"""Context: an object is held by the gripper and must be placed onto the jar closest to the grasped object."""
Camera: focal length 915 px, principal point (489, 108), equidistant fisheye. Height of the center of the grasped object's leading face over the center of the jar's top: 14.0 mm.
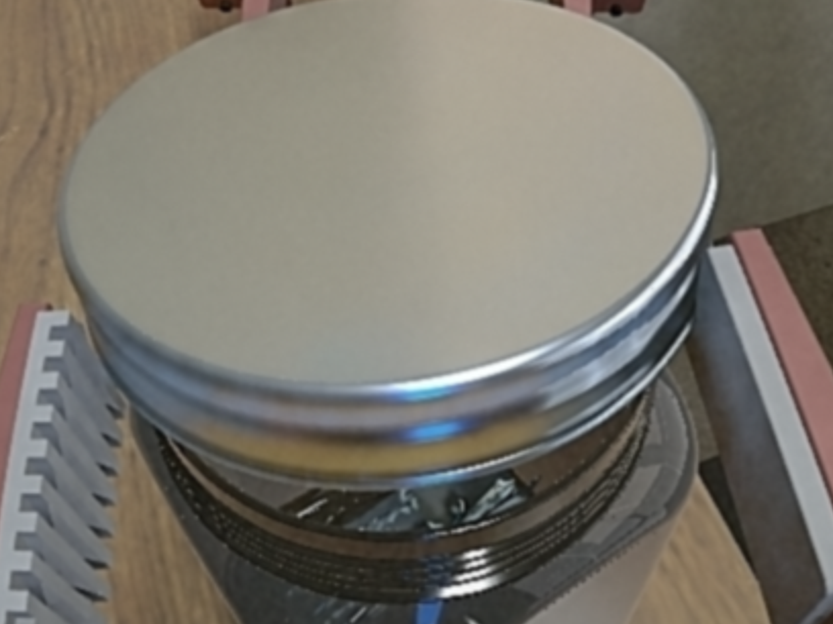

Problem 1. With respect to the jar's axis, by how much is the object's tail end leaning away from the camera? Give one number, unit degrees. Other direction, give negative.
7
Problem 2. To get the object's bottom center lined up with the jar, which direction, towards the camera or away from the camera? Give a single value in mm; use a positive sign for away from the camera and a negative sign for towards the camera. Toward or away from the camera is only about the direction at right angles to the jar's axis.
0.3
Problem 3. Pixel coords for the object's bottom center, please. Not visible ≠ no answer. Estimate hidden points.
(393, 232)
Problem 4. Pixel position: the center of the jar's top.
(395, 296)
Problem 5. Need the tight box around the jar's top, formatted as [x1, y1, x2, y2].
[140, 125, 660, 539]
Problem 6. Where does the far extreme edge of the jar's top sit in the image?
(385, 123)
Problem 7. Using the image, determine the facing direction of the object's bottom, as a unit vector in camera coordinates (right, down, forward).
[0.04, 0.84, 0.55]
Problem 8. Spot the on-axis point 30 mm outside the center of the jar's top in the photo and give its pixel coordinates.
(385, 140)
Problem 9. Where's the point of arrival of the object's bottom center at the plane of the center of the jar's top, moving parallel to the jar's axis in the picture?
(397, 297)
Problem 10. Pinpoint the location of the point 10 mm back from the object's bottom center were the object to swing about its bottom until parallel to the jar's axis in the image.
(390, 177)
